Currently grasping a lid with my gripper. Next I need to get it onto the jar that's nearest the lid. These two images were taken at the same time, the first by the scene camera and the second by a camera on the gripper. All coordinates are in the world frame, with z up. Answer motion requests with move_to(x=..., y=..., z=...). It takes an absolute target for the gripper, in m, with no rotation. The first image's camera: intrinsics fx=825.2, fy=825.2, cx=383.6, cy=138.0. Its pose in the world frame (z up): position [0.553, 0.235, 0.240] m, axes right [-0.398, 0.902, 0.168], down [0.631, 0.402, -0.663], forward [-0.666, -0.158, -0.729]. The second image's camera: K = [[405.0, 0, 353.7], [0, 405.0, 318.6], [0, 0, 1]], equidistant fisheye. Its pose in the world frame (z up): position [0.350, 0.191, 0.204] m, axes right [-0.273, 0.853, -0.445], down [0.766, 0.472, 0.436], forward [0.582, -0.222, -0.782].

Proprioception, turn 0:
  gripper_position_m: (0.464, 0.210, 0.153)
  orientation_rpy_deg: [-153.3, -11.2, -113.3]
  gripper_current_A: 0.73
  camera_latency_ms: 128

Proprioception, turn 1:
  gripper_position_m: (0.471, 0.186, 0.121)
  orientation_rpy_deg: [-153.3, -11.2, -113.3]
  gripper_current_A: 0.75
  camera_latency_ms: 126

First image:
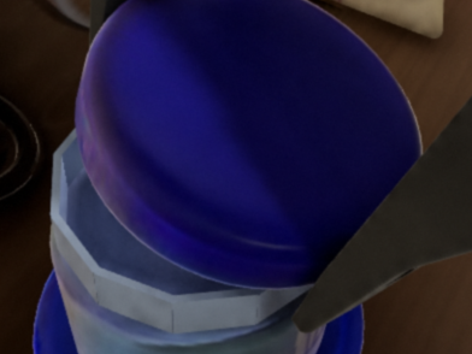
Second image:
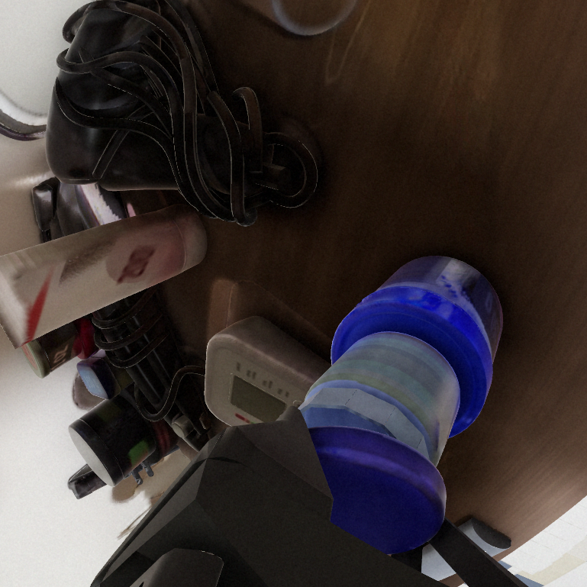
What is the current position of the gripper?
(0.471, 0.186, 0.121)
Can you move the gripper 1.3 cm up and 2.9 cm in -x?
move_to(x=0.442, y=0.186, z=0.134)
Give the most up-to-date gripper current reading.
0.75 A
